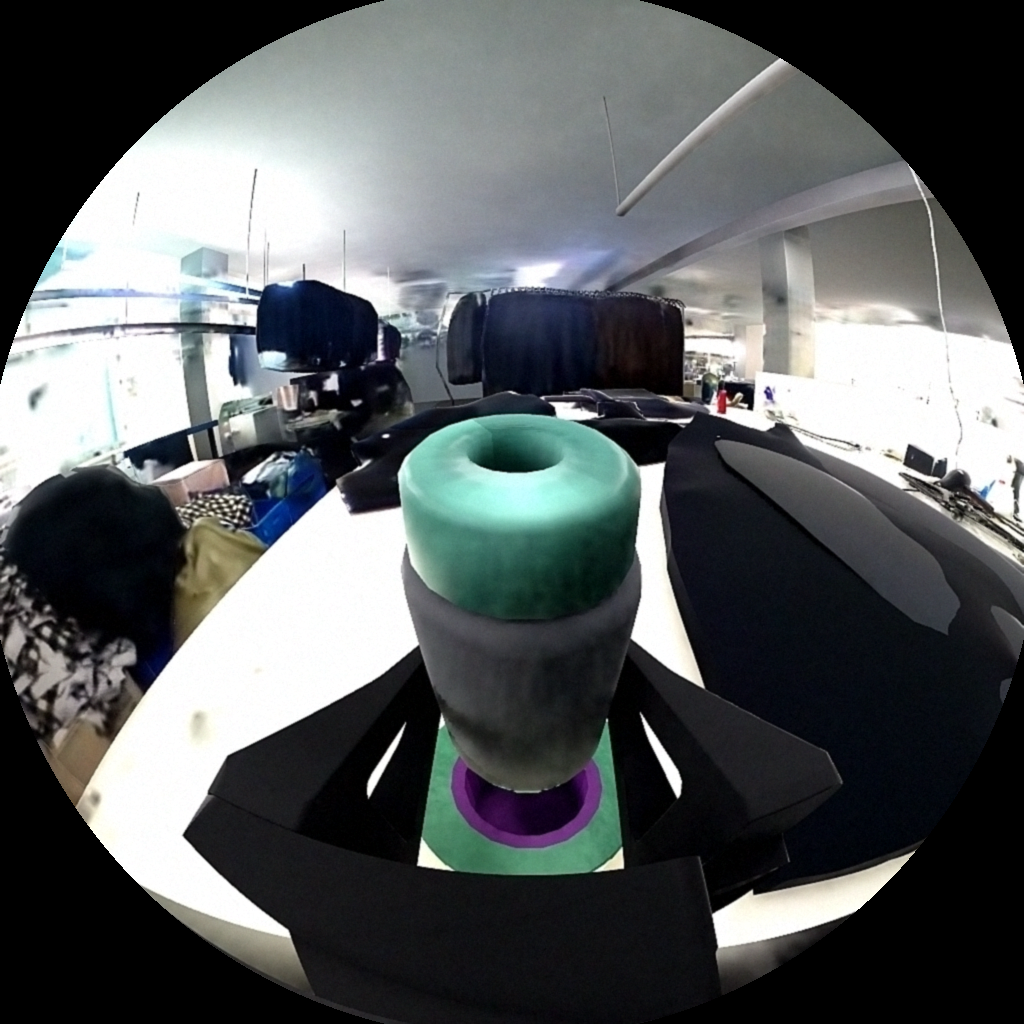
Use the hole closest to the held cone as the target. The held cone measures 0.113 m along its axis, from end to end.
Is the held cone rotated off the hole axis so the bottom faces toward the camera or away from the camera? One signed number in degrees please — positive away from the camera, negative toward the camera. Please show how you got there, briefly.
If it were straight, the held cone would be seen about 32° from end-on
It's seen about 21° from end-on
Its back end leans 32 - 21 = 11° toward the camera, so its bottom points away from the camera
So: 11
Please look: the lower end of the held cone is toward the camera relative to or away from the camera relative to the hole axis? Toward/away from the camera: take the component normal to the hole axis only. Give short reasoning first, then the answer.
Bottom at [524, 733], hole at [525, 781]
Gap along the axis ≈ 34.2 mm
Pushed straight in, it lands at [525, 771]
Its miss has a component of 10.0 px away from the camera
Scale that way ≈ 1.89 px/mm
Offset = 10.0 / 1.89 = 5.3 mm
So: away
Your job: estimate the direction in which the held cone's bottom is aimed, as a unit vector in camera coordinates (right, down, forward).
[0.03, 0.83, 0.55]
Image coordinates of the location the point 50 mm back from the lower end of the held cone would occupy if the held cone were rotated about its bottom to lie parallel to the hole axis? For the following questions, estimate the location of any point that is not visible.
[521, 640]
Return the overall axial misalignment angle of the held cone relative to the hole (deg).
11°
